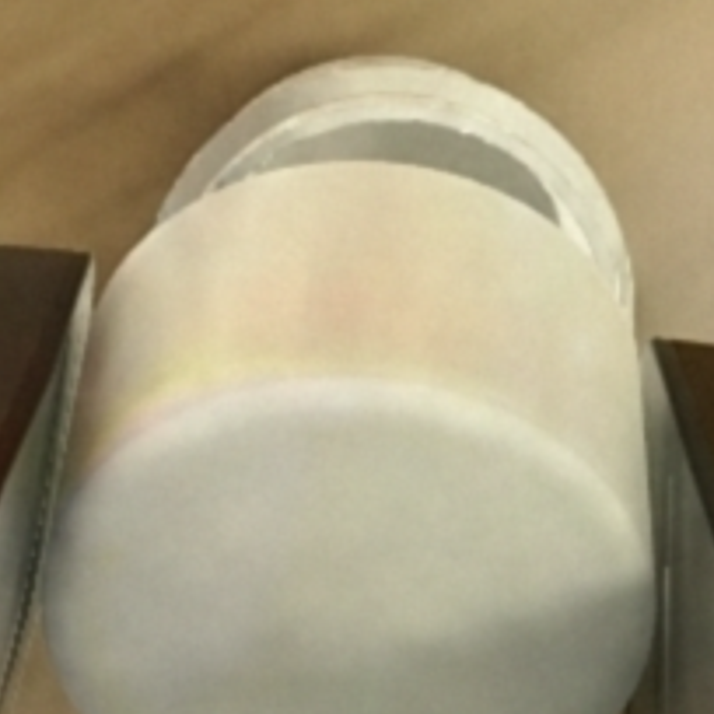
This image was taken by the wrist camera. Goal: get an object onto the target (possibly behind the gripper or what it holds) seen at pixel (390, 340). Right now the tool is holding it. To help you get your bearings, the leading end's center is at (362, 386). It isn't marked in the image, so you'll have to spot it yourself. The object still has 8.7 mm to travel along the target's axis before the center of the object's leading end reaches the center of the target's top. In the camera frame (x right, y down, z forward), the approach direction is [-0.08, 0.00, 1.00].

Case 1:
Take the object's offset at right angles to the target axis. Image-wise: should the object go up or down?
Up
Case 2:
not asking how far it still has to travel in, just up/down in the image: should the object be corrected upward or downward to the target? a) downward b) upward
b
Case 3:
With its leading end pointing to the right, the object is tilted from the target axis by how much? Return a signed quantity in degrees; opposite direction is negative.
2
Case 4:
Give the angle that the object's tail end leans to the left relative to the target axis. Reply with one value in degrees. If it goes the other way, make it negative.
2
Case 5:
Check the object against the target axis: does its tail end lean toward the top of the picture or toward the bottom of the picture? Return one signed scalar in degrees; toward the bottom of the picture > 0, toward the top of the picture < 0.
31
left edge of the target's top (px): (148, 342)
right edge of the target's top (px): (628, 337)
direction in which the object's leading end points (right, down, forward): [-0.03, -0.51, 0.86]
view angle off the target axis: 8°
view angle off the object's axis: 40°
